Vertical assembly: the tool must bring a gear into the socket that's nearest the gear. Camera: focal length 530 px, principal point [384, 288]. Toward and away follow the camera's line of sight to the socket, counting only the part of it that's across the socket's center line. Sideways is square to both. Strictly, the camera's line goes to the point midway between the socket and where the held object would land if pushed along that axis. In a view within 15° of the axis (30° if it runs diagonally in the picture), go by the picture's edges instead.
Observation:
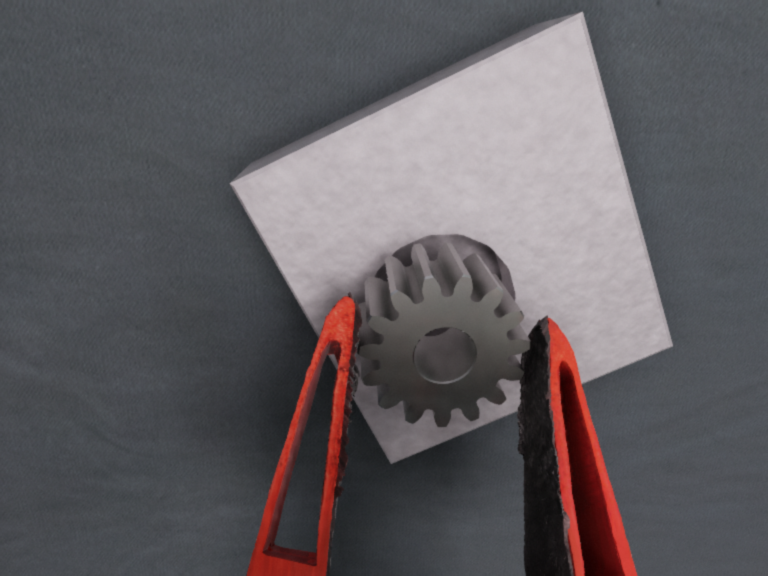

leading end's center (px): [430, 312]
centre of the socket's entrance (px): [441, 305]
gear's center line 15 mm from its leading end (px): [438, 336]
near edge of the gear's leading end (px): [404, 247]
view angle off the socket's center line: 26 deg
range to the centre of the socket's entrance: 16.2 cm
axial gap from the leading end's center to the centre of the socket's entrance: 8.3 mm
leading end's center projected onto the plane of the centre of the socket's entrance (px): [426, 301]
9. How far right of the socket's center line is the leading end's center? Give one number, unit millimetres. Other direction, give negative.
-3.7
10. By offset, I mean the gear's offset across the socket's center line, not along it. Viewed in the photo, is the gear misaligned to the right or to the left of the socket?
Left
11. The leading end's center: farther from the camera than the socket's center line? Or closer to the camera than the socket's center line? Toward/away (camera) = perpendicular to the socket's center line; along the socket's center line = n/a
closer
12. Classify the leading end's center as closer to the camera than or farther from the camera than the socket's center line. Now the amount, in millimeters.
3.4 mm closer
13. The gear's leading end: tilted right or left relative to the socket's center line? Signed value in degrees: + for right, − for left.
1
